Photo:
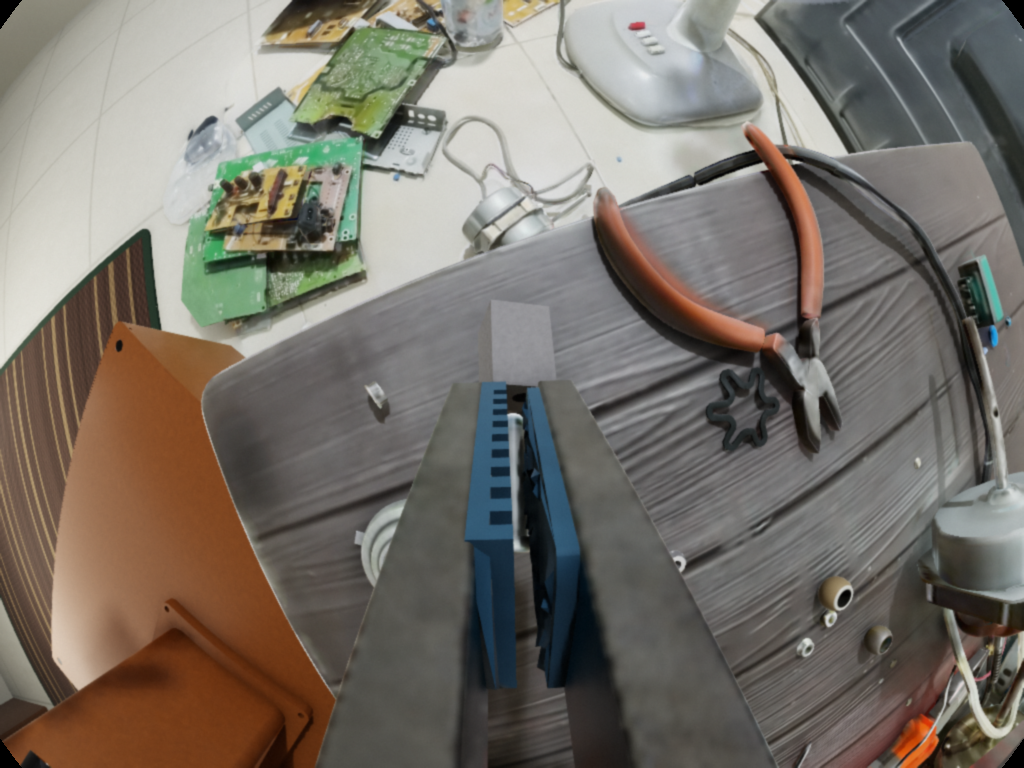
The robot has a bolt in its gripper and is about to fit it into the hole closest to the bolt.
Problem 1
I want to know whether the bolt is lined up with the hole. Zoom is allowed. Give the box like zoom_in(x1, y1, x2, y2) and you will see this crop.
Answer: zoom_in(370, 340, 640, 610)
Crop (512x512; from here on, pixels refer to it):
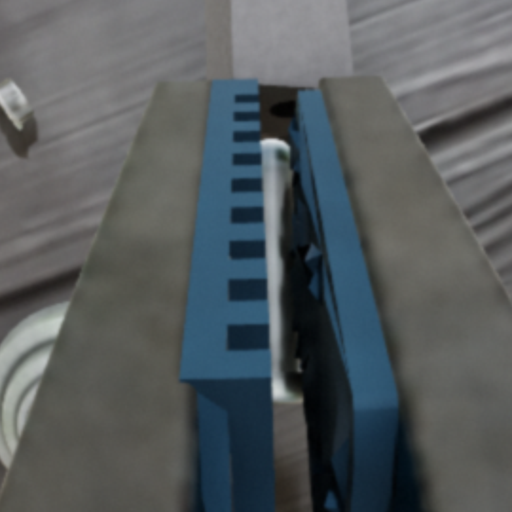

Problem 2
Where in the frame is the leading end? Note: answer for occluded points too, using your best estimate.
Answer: [270, 144]

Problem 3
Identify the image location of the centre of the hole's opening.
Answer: [291, 109]

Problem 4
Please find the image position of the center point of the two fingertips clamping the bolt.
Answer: [272, 200]

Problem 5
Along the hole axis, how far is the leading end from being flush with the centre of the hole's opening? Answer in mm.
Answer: 5.7 mm

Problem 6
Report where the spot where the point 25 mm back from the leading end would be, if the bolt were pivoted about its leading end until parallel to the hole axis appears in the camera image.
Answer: [282, 392]

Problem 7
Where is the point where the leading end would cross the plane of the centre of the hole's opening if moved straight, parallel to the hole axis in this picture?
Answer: [267, 93]

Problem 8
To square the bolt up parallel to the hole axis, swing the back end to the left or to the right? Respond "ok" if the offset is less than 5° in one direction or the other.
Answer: ok

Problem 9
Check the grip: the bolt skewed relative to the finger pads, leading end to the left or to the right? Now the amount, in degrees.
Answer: 0°

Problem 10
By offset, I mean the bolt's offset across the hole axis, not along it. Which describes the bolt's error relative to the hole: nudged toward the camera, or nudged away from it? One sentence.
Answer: It's nudged toward the camera.

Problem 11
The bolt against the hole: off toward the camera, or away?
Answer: toward the camera

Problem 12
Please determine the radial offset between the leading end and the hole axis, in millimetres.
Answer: 5.3 mm
